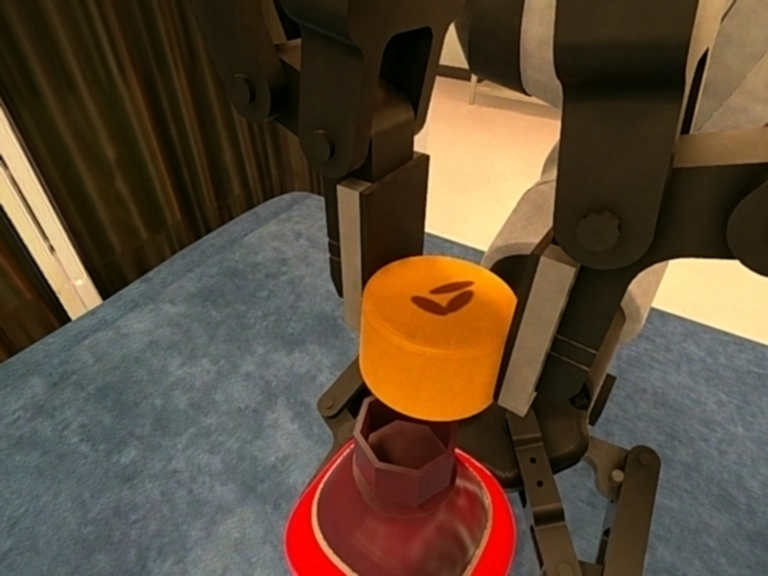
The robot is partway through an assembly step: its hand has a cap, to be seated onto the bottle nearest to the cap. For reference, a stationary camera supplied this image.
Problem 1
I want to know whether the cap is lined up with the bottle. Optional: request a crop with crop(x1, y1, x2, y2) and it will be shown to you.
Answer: crop(280, 240, 540, 500)
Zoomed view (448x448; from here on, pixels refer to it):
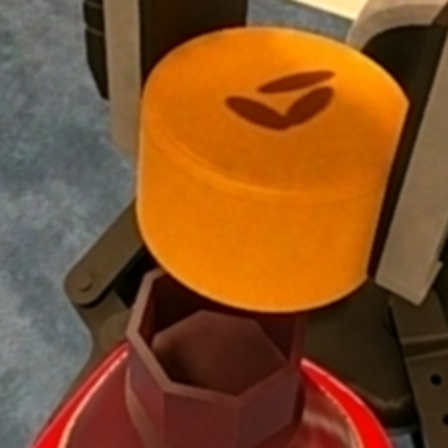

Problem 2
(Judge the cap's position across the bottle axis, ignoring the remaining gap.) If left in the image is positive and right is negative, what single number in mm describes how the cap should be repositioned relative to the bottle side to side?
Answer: +4.2 mm

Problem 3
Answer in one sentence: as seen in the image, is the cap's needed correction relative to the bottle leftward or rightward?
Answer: Its needed correction is leftward.

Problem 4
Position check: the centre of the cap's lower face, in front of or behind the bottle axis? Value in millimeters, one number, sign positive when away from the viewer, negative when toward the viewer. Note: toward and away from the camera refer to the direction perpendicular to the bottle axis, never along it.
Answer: 3.6

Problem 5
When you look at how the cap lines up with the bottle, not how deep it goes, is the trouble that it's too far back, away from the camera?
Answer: Yes

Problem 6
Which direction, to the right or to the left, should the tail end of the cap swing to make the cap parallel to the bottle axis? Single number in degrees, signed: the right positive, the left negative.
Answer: -2

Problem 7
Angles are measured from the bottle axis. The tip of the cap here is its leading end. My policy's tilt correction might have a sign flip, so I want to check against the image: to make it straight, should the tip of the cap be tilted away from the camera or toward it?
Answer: The tip should be tilted away from the camera.

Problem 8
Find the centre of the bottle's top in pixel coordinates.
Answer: (218, 319)

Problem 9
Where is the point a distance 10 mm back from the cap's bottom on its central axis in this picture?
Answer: (269, 150)

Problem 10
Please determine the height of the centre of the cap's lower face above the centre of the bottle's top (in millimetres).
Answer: 18.7

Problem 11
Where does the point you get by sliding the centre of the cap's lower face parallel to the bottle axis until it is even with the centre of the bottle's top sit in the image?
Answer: (251, 300)
